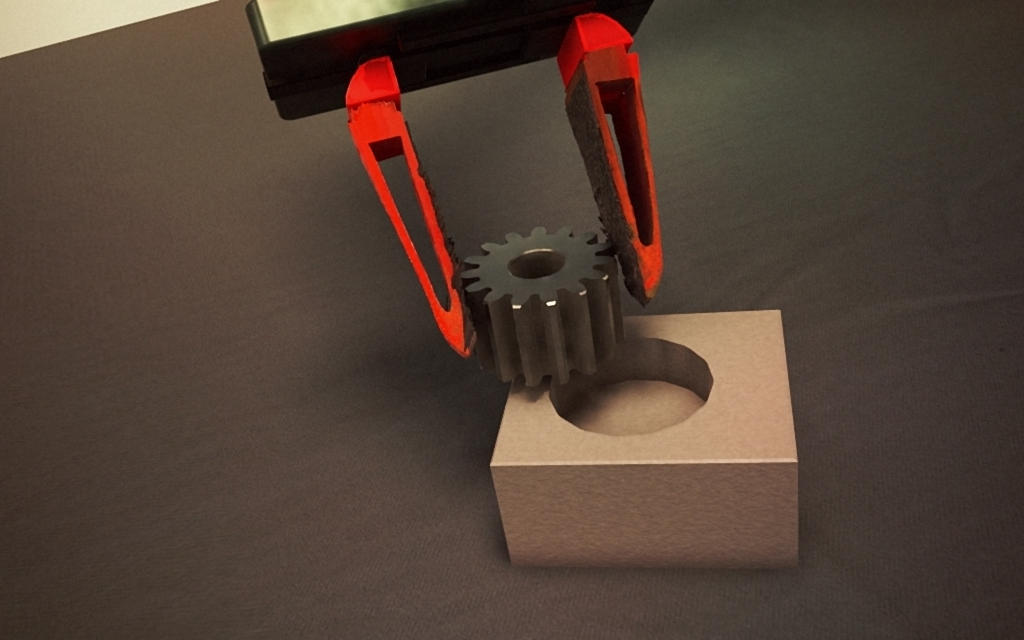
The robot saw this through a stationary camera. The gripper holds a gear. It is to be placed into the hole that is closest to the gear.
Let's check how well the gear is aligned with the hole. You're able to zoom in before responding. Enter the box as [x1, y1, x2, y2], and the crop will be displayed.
[280, 150, 730, 600]
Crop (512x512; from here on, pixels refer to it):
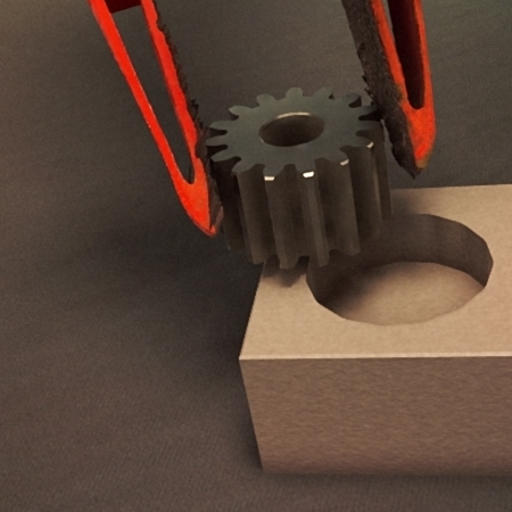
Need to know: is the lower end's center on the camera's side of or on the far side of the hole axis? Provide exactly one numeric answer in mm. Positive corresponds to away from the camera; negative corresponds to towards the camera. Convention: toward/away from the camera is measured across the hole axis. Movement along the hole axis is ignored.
16.0
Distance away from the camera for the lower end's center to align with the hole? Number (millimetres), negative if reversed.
-16.0
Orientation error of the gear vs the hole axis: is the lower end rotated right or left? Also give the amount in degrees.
Left, 0.4°
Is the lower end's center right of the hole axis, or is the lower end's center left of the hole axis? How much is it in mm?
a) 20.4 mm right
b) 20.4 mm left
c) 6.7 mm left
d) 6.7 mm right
b
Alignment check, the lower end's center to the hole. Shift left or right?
Right
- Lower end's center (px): (305, 218)
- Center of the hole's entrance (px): (398, 265)
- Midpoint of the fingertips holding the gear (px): (310, 190)
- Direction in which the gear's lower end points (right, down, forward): [0.15, 0.83, 0.53]
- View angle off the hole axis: 53.5°
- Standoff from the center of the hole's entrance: 6.3 mm
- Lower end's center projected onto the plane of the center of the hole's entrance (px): (309, 238)
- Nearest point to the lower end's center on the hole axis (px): (395, 244)
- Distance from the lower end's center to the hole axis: 25.9 mm
